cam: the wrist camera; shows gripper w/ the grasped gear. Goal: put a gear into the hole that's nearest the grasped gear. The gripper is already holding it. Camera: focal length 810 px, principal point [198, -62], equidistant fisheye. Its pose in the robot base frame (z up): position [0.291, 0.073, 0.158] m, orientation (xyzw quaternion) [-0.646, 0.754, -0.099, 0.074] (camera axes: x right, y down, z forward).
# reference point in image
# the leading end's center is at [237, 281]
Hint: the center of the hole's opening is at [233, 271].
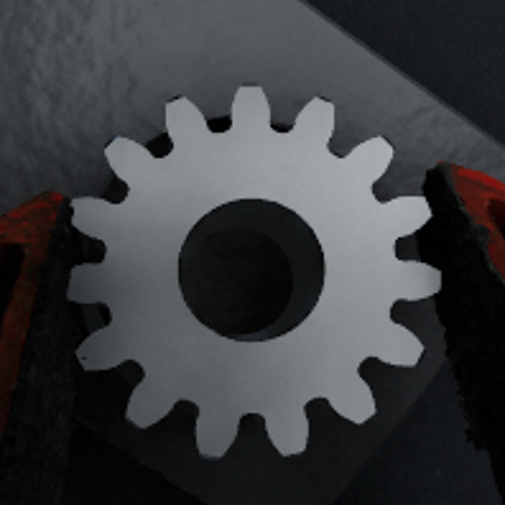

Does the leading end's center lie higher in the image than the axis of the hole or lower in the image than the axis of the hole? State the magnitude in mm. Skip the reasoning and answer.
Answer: 0 mm

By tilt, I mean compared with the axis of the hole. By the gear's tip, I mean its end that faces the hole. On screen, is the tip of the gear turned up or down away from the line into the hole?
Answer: down

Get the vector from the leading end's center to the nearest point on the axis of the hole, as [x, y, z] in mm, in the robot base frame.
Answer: [0.3, 0.1, 0.0]

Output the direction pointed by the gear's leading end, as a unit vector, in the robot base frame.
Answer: [-0.22, 0.03, -0.97]

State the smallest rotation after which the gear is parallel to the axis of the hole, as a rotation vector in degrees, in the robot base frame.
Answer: [-2, -13, 0]

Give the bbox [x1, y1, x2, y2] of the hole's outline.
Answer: [75, 114, 390, 417]

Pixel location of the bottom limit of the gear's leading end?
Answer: [239, 432]

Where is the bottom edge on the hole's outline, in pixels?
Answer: [233, 419]

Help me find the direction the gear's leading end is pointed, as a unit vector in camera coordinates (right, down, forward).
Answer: [-0.01, 0.46, 0.89]

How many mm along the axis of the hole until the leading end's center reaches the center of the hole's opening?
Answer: Can't tell exactly when looking along the axis: probably 2 to 15 mm. A look from the side would settle it.

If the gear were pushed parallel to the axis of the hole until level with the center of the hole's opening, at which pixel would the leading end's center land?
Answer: [234, 273]
